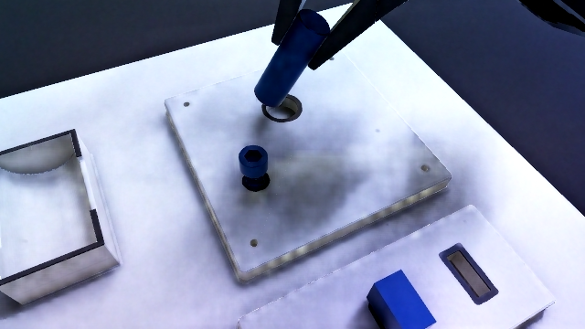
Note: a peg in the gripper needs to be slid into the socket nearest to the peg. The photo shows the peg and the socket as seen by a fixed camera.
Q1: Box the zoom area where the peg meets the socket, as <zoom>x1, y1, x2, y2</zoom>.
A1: <zoom>190, 0, 330, 140</zoom>
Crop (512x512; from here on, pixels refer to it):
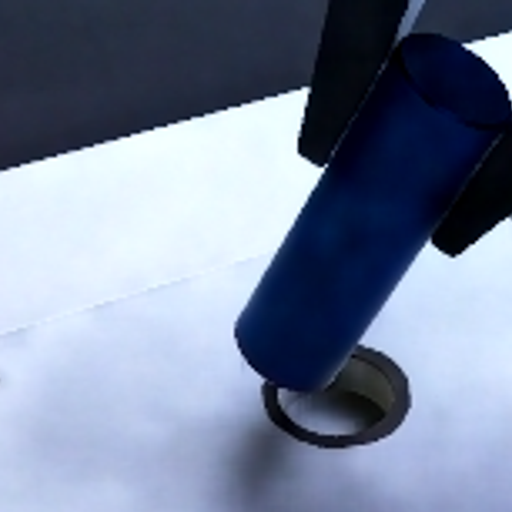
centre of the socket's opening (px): [335, 392]
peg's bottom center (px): [284, 350]
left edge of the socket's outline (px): [277, 392]
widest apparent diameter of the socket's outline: 116 px
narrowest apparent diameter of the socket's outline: 83 px
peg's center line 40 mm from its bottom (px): [420, 139]
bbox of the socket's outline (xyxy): [277, 351, 393, 434]
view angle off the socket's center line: 44°
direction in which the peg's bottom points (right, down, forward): [-0.46, 0.53, 0.72]

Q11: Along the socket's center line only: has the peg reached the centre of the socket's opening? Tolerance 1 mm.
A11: no
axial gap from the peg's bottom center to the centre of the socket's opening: 9.4 mm
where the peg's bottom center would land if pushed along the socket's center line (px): [286, 396]

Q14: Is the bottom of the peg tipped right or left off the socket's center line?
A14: left

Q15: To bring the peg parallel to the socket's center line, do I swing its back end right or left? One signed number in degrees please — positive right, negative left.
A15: -26

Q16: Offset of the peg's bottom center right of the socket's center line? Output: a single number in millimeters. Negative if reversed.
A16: -7.3
